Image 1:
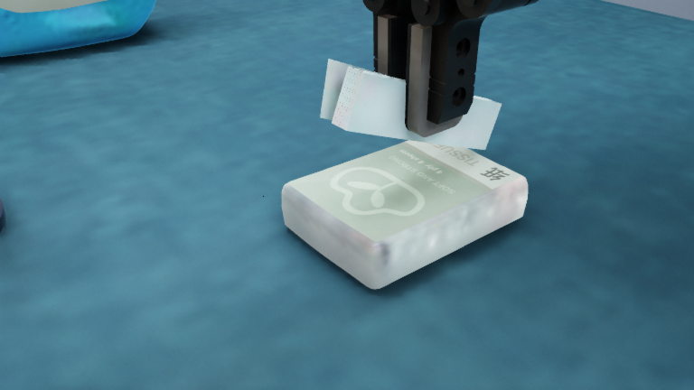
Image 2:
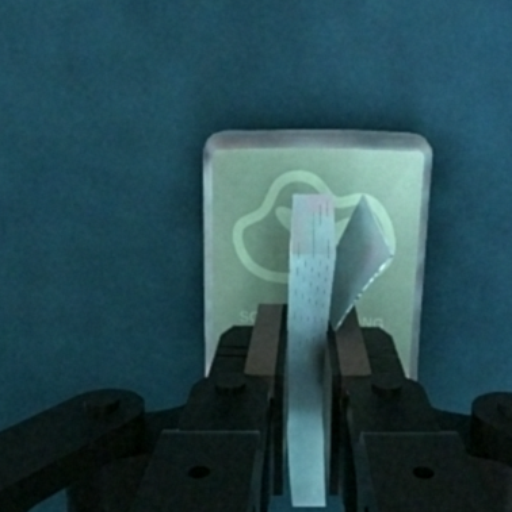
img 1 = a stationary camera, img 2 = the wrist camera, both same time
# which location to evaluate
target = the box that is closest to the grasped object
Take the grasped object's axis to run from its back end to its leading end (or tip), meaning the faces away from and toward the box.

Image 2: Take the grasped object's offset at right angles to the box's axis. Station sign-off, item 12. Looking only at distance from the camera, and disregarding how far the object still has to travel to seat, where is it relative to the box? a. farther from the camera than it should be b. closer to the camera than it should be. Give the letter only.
a
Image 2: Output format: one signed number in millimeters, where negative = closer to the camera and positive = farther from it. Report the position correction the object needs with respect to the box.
-2
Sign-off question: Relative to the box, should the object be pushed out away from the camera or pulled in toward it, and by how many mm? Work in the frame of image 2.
In toward the camera, 2 mm
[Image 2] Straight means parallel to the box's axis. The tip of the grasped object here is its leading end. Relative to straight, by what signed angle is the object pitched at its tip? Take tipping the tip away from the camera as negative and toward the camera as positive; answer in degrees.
+22.0°
